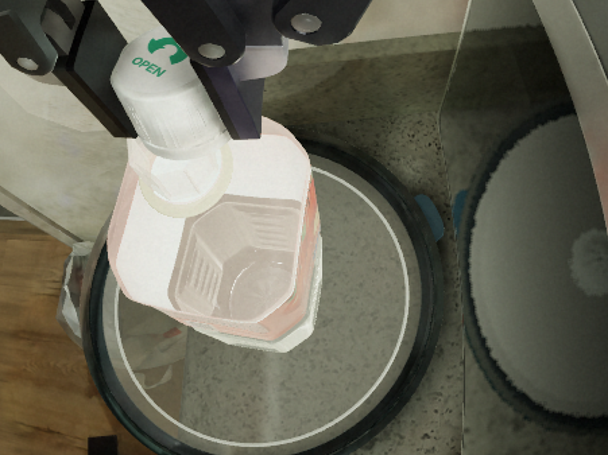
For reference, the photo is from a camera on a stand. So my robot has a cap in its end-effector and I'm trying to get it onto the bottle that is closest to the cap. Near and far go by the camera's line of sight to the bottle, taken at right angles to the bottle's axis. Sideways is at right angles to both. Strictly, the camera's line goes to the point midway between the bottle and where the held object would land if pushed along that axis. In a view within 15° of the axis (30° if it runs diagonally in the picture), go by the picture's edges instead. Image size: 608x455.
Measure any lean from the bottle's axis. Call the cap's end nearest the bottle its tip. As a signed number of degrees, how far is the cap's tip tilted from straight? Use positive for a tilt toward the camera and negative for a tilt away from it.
+12°
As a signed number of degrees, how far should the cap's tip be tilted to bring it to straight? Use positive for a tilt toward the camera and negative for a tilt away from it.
-12°
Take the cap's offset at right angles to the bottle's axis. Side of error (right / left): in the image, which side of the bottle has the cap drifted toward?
Right
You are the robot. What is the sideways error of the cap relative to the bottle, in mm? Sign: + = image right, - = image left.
+10.2 mm
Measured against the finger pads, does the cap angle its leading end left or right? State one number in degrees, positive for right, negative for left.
0
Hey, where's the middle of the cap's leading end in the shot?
(192, 117)
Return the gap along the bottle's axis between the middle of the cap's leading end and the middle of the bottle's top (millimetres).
6.7 mm
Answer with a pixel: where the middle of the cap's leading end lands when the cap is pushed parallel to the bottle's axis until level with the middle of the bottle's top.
(198, 128)
